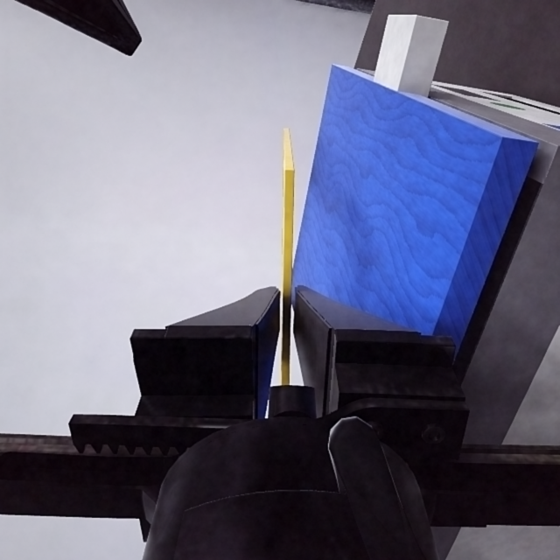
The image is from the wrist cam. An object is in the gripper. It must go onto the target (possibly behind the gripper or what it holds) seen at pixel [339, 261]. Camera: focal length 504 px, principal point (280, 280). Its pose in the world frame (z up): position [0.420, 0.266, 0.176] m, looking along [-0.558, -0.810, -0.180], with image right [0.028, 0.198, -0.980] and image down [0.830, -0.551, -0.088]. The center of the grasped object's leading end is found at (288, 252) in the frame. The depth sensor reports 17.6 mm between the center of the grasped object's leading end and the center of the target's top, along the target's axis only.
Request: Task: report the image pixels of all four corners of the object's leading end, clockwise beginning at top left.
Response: (289, 128), (294, 169), (288, 431), (286, 293)
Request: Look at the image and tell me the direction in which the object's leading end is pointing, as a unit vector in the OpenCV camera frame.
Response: [1.00, 0.01, 0.00]
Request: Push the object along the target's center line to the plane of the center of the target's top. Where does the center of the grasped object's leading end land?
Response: (323, 255)
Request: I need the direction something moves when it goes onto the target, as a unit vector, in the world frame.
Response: [0.00, 0.00, -1.00]
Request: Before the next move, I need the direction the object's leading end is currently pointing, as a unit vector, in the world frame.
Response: [0.04, 0.19, -0.98]
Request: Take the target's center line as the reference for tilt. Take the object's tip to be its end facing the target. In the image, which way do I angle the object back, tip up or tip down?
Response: Tip down
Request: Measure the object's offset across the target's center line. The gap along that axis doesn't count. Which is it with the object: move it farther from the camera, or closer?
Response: Move it closer to the camera, 29.0 mm.
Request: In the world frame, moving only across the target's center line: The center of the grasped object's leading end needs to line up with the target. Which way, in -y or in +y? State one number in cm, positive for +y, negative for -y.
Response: 2.17
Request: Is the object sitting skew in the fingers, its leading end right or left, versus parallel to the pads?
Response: right
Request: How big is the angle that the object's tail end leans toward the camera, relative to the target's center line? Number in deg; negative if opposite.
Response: -10
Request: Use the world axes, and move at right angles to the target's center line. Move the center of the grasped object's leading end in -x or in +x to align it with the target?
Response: +x
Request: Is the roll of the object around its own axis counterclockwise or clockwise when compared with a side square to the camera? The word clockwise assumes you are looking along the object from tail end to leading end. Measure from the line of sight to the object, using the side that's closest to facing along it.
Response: clockwise
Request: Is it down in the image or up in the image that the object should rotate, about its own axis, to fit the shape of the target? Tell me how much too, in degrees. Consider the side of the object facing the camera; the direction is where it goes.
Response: down, 5°
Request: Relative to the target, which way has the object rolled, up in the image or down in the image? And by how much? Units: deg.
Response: up, 5°
